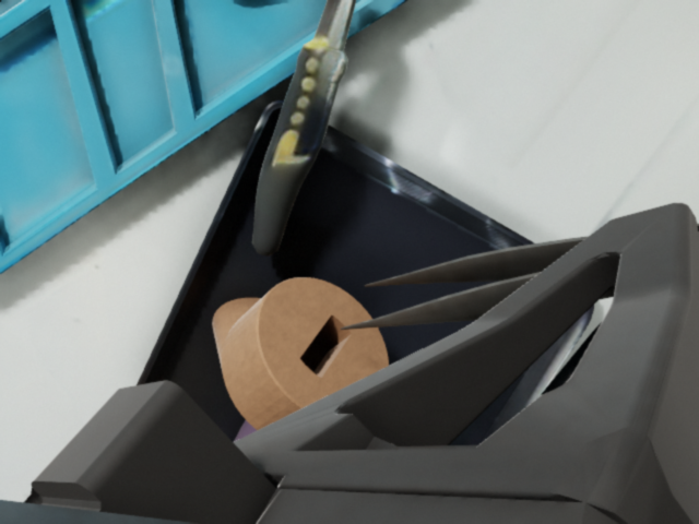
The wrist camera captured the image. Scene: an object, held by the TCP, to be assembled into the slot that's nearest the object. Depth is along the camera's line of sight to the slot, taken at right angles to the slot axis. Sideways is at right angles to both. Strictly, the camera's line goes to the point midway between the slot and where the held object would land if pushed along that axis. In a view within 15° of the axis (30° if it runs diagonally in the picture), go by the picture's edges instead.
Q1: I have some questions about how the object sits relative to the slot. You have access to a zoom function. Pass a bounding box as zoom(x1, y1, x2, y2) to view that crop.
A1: zoom(210, 40, 560, 390)
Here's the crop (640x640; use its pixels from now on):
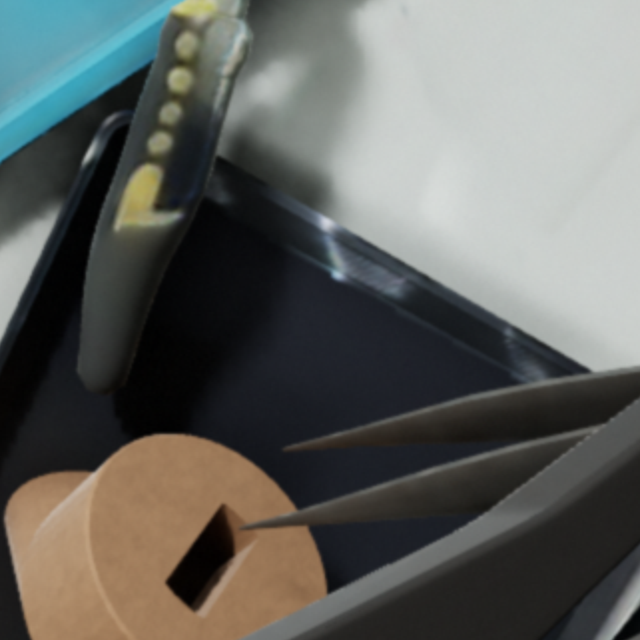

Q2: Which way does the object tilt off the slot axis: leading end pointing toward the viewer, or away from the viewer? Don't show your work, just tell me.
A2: away

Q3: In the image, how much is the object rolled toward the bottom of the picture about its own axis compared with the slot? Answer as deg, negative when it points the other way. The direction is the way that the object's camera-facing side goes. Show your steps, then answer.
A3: Across its leading end, its midline runs from (239, 529) to (284, 448)
Matched to the slot, that would run from (232, 522) to (290, 455)
So it's rolled about 12° toward the bottom of the picture
So: 12

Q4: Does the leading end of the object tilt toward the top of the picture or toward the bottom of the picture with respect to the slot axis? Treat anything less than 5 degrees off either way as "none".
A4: up

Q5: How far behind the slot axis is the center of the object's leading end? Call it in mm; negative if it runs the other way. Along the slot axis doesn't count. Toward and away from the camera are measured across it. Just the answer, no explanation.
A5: 4.3
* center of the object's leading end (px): (262, 488)
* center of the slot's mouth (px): (213, 559)
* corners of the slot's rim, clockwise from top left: (223, 501), (260, 535), (202, 620), (163, 583)
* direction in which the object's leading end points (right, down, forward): [-0.57, 0.14, 0.81]
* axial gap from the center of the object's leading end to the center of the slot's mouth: 11.6 mm
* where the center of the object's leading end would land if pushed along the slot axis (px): (215, 525)
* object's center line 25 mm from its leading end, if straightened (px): (375, 397)
